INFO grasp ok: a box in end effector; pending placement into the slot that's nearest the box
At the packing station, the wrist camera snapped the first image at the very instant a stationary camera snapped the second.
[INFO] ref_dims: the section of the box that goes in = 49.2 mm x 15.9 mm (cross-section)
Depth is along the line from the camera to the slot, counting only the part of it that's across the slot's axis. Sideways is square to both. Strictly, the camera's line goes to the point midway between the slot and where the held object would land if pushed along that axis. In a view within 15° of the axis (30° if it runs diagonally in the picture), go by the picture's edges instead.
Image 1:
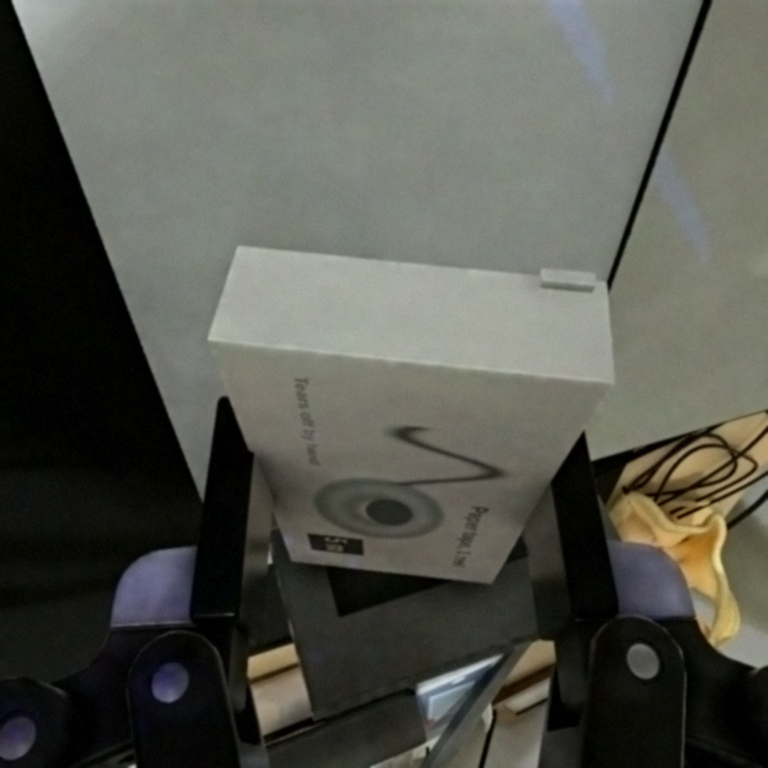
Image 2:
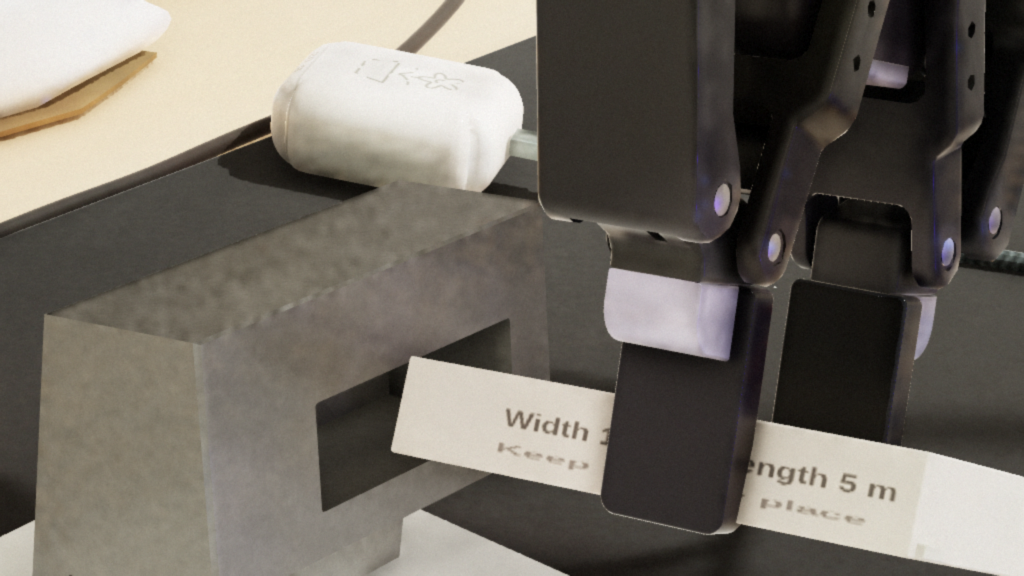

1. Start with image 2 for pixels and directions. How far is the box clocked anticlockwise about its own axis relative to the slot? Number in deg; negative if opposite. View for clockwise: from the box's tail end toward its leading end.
-24

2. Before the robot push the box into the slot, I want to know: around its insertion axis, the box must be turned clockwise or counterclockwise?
Counterclockwise

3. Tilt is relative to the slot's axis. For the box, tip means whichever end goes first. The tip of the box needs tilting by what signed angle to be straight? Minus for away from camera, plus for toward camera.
-4°

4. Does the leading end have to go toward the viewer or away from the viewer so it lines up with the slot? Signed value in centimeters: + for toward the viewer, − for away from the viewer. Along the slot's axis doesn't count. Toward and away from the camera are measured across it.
0.87

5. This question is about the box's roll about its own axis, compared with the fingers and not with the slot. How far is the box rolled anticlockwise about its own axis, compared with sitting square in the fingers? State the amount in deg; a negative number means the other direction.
-7
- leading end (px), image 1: [394, 541]
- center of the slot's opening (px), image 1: [425, 550]
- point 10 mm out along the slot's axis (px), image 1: [431, 538]
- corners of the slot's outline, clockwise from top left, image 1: [318, 545], [501, 491], [530, 555], [339, 617]
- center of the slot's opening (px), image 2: [418, 411]
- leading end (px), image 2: [478, 420]
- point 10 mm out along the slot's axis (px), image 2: [466, 421]
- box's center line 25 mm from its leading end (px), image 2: [605, 445]
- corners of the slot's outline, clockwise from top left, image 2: [314, 404], [509, 317], [514, 419], [322, 512]
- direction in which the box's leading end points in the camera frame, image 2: [-0.84, -0.14, 0.53]
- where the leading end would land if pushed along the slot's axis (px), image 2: [450, 414]
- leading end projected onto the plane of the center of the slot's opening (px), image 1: [392, 548]
